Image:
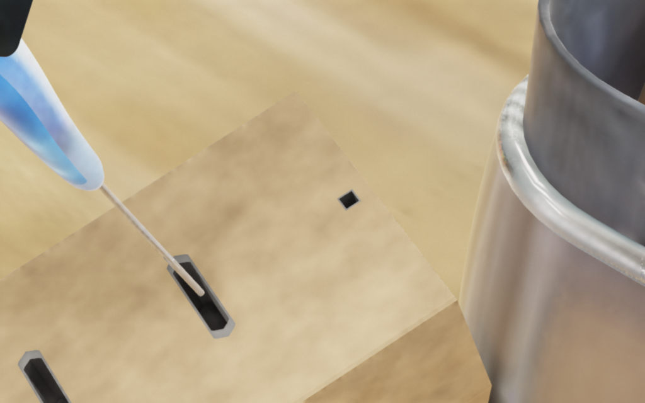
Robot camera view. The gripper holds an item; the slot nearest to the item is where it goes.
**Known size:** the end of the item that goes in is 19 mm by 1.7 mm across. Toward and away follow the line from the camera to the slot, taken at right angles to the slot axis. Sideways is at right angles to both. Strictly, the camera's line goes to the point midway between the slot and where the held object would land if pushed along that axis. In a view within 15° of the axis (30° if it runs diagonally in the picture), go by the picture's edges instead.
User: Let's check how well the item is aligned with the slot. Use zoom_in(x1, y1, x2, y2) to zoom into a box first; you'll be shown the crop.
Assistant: zoom_in(30, 40, 390, 400)
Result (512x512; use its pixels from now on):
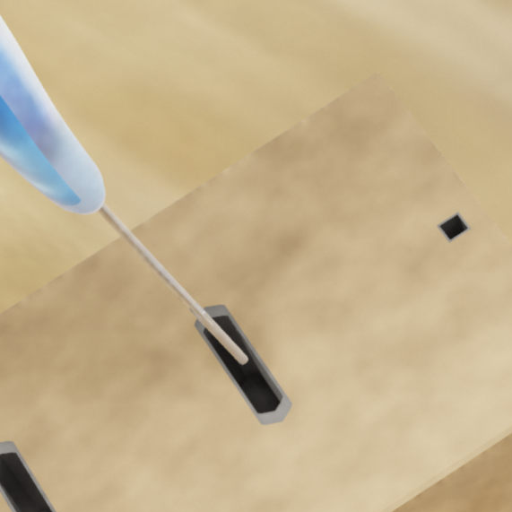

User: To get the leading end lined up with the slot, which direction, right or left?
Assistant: right

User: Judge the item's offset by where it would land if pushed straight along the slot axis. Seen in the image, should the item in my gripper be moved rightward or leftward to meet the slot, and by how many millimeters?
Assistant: Rightward, 1.1 mm

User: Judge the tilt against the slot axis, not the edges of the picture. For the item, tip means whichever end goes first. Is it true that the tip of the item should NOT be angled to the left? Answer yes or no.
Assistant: no

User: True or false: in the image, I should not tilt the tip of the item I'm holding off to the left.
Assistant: False

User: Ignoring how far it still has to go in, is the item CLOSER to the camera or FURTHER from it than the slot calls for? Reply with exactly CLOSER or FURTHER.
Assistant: FURTHER

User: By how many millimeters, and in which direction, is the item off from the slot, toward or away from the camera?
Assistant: 2.4 mm away from the camera

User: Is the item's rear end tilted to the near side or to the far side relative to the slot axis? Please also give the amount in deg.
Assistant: near side, 5 degrees

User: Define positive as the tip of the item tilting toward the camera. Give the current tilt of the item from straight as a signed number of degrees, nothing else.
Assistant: -5

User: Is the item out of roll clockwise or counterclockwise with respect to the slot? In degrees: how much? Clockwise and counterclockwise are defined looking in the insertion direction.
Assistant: counterclockwise, 8 degrees

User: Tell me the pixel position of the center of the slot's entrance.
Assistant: [242, 363]

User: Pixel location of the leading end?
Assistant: [214, 329]

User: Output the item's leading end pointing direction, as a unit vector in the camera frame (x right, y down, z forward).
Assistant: [0.30, 0.40, 0.87]

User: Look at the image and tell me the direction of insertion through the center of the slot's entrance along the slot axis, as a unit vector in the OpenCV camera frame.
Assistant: [0.25, 0.53, 0.81]

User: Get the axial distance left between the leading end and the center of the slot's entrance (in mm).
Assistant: 8.7 mm

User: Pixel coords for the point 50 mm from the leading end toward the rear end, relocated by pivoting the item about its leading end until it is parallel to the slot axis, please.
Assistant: [115, 160]

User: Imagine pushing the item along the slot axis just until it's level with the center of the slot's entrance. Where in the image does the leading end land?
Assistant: [230, 356]

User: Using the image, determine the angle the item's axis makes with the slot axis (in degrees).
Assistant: 9 degrees
